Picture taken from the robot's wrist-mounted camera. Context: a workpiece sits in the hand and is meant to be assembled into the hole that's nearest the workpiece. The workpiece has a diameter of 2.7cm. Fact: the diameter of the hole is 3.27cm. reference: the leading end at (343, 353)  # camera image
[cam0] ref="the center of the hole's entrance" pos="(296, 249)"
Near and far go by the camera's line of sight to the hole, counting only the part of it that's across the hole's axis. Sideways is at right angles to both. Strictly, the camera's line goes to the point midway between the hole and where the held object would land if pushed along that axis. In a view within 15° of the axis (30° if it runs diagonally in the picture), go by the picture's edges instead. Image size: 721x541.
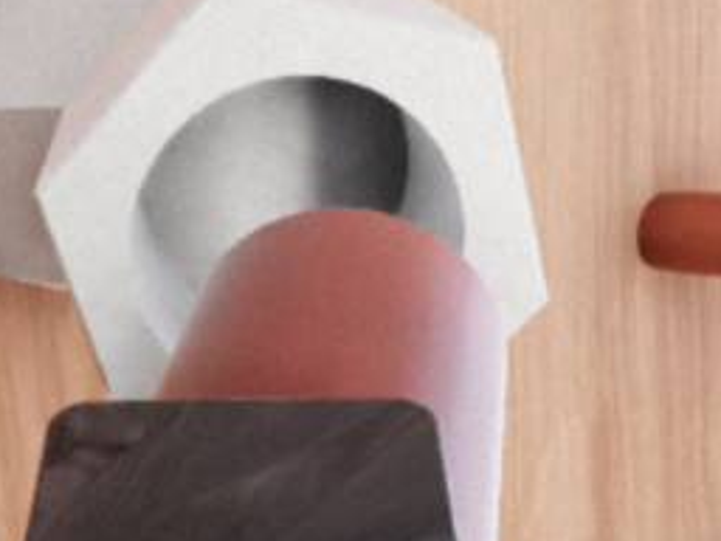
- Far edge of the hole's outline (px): (344, 396)
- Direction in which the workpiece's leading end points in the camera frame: [0.22, -0.60, 0.77]
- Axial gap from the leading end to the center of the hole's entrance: 20.3 mm
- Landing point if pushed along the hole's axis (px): (319, 282)
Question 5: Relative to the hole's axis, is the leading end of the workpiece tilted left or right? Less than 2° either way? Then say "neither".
Right
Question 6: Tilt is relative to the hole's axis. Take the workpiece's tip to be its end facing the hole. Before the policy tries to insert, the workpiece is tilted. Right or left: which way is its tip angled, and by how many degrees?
Right, 16 degrees
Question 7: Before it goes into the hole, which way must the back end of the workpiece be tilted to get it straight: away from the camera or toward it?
The back end must be tilted 6° toward the camera.
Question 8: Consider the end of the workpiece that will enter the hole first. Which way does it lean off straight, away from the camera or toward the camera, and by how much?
Toward the camera, 6°
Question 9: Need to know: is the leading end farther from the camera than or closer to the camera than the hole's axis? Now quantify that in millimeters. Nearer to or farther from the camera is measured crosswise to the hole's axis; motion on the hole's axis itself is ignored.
4.0 mm farther
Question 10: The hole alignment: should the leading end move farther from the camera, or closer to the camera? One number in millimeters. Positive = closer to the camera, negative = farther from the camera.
4.0
